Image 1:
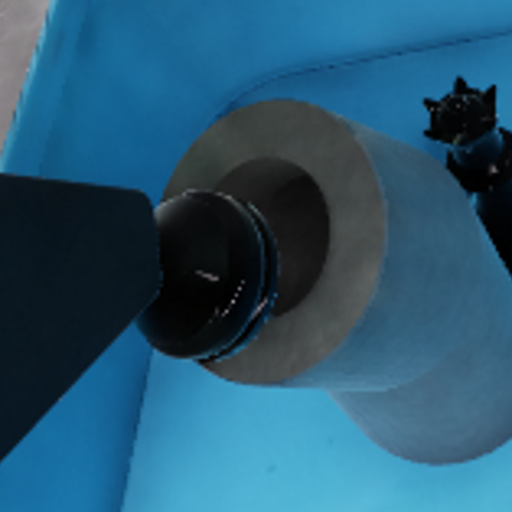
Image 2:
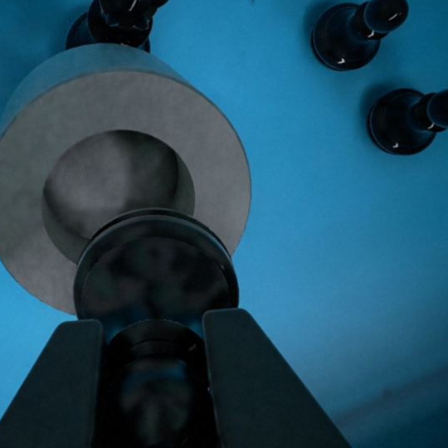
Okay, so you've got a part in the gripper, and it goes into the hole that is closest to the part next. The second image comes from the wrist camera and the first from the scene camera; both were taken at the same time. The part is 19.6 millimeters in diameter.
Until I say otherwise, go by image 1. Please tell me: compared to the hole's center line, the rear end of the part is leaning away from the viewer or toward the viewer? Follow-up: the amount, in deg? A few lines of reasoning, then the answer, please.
Leading end at (220, 279)
10 mm back along its center line: (158, 266)
If it were straight, that would be at (166, 269)
The difference has a component of 9.4 px away from the viewer
At about 6.77 px/mm, that's 9.4 / 6.77 = 1.4 mm
Its rear end leans asin(1.4 / 10) = 8° that way, so its leading end points toward the viewer
=> away, 8°
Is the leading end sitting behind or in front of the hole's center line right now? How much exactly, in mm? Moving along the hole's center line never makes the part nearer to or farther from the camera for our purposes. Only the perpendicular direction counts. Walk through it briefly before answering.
Image 1: leading end at (220, 279), hole at (260, 237)
Image 2: leading end at (153, 277), hole at (118, 205)
Let g be the gap along the axis, d the offset away from image 1's camera, and s the offset downward in image 1
s ≈ 5.9 mm
In image 1 it looks 3.4 mm out along the axis: 0.59 g + 0.8 d - 0.03 s = 3.4
In image 2 it looks 1.7 mm across the axis (right is positive): -0.96 d - 0.27 s = 1.7
Solving: g = 10.7 mm, d = -3.4 mm
=> in front, 3.4 mm
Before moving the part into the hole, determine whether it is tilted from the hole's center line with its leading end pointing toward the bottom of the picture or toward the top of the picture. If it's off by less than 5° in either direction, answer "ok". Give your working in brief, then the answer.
Leading end at (220, 279)
10 mm back along its center line: (158, 266)
If it were straight, that would be at (166, 269)
The difference has a component of 1.6 px toward the top of the picture
At about 9.02 px/mm, that's 1.6 / 9.02 = 0.2 mm
Its rear end leans asin(0.2 / 10) = 1° that way, so its leading end points toward the bottom of the picture
=> ok
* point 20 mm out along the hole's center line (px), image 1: (159, 214)
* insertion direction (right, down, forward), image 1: [0.54, 0.23, 0.81]
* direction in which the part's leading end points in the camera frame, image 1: [0.65, 0.25, 0.72]
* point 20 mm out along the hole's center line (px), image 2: (137, 269)
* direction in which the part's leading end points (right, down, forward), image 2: [0.11, -0.34, 0.93]
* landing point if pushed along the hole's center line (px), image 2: (142, 243)
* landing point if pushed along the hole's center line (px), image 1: (271, 288)
